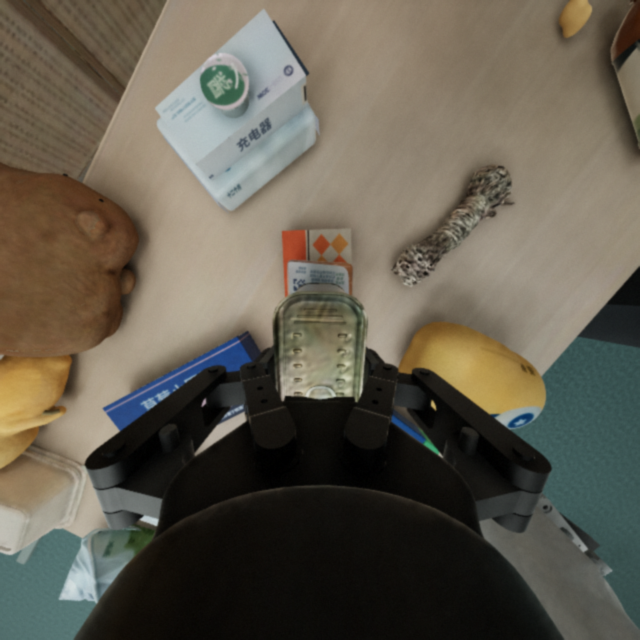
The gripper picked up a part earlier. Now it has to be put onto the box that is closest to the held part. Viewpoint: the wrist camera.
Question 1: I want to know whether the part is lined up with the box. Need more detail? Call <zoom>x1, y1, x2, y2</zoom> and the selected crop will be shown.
<zoom>120, 150, 430, 460</zoom>
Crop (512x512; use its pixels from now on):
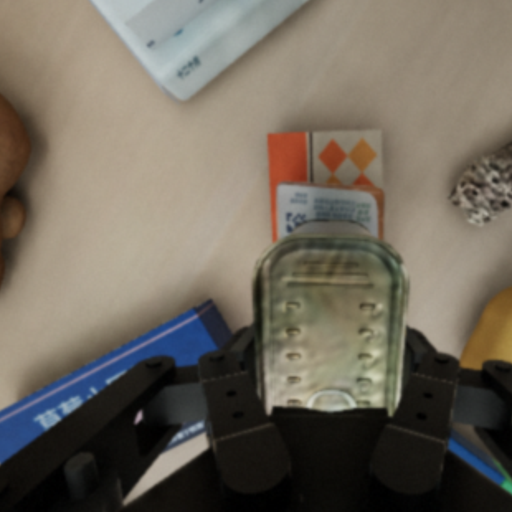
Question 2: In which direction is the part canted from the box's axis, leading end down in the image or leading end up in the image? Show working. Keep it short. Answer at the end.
Leading end at (330, 298)
50 mm back along its center line: (329, 331)
If it were straight, that would be at (329, 319)
The difference has a component of 13.1 px down in the image
At about 2.06 px/mm, that's 13.1 / 2.06 = 6.4 mm
Its rear end leans asin(6.4 / 50) = 7° that way, so its leading end points up in the image
Final answer: up
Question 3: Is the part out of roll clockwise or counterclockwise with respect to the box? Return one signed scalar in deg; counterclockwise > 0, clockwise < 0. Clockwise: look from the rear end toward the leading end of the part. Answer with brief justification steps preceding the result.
Across its leading end, its midline runs from (287, 297) to (372, 298)
Matched to the box, that would run from (287, 299) to (372, 296)
So it's rolled about 3° clockwise
Final answer: -3
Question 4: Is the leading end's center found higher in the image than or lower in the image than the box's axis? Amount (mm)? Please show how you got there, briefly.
Leading end at (330, 298), box at (329, 283)
Gap along the axis ≈ 62.3 mm
Pushed straight on, it lands at (330, 282)
Its miss has a component of 0.8 px up in the image
Scale that way ≈ 1.22 px/mm
Offset = 0.8 / 1.22 = 0.7 mm
Final answer: higher, 0.7 mm
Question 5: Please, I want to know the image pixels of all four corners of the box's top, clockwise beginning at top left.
(263, 132), (384, 128), (387, 416), (281, 420)
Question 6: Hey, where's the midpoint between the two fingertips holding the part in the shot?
(329, 337)
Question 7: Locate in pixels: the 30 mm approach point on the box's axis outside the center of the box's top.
(329, 290)
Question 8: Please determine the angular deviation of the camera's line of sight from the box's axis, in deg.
9 deg
